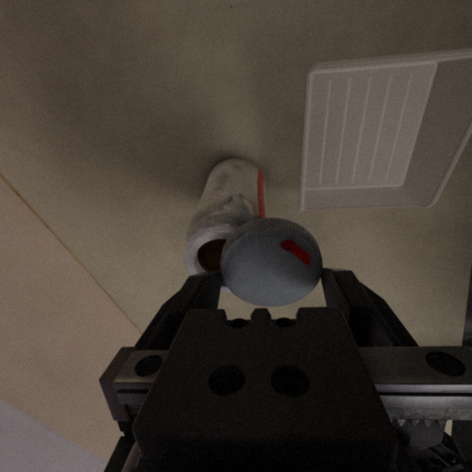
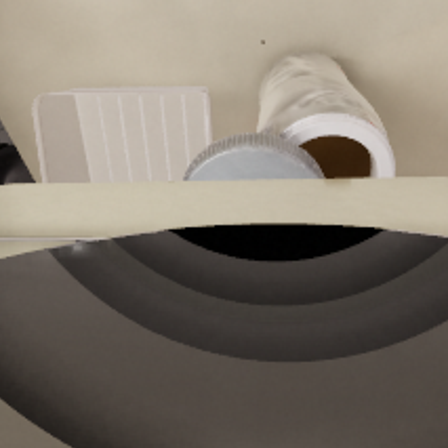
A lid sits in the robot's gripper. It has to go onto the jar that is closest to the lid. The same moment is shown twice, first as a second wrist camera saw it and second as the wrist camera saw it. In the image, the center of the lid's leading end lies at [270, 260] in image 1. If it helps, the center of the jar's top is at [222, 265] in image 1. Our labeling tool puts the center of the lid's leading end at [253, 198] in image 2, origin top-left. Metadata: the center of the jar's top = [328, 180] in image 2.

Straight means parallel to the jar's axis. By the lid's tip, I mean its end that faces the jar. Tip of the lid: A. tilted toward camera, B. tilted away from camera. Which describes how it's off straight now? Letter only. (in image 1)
B
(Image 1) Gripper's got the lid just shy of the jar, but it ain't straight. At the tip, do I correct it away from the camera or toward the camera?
Toward
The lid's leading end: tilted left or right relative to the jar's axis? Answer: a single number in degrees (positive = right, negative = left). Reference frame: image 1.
1
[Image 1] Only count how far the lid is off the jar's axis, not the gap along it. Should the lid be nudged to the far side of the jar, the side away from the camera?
Yes
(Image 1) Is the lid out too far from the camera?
No
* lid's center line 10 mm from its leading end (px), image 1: [270, 272]
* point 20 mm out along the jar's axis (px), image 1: [218, 291]
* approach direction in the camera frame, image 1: [0.07, -0.56, 0.83]
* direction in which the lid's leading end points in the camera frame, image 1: [0.08, -0.52, 0.85]
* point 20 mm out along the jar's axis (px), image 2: [338, 212]
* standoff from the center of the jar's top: 3.5 mm
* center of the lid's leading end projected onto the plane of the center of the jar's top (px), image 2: [253, 193]
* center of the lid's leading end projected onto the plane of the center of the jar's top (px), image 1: [269, 256]
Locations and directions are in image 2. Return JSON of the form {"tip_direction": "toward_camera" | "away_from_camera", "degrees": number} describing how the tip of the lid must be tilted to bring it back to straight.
{"tip_direction": "away_from_camera", "degrees": 3}
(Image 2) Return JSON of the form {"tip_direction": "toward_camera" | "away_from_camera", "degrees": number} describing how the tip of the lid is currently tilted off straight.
{"tip_direction": "toward_camera", "degrees": 3}
